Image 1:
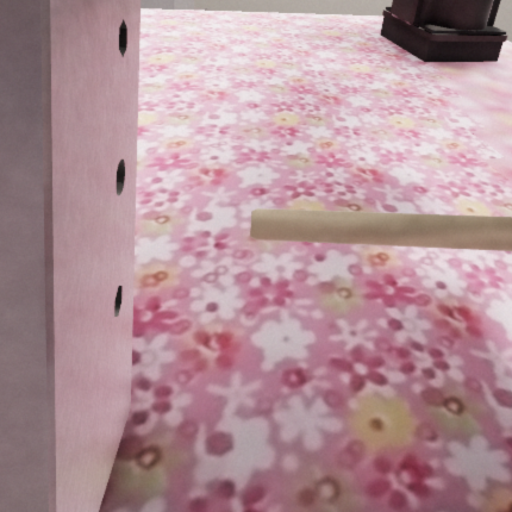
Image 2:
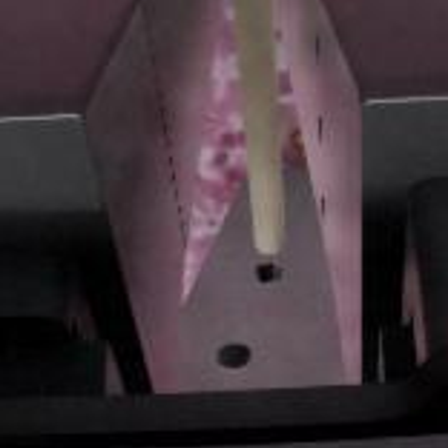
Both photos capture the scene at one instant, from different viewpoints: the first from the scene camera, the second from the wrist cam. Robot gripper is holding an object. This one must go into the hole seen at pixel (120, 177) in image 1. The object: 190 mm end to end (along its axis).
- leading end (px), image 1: [251, 223]
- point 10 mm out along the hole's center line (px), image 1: [188, 181]
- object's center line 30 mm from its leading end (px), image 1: [446, 231]
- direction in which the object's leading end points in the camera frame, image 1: [-0.99, -0.06, -0.13]
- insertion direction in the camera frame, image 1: [-0.99, -0.07, -0.15]
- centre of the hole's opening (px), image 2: [233, 355]
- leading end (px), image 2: [270, 246]
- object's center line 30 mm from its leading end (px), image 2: [258, 74]
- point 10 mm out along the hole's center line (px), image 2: [227, 308]
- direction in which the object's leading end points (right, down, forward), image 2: [0.01, 0.82, 0.57]
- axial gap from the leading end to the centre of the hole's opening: 19.8 mm
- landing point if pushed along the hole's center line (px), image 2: [278, 343]
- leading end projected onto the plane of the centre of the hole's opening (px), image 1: [109, 217]
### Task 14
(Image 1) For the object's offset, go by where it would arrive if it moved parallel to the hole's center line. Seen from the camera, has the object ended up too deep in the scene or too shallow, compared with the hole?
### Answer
Too shallow
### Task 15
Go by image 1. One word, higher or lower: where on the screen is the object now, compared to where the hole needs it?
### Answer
lower
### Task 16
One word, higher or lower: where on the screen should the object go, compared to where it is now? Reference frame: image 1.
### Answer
higher
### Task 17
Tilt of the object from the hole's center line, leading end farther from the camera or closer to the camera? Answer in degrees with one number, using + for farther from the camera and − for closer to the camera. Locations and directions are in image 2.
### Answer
1
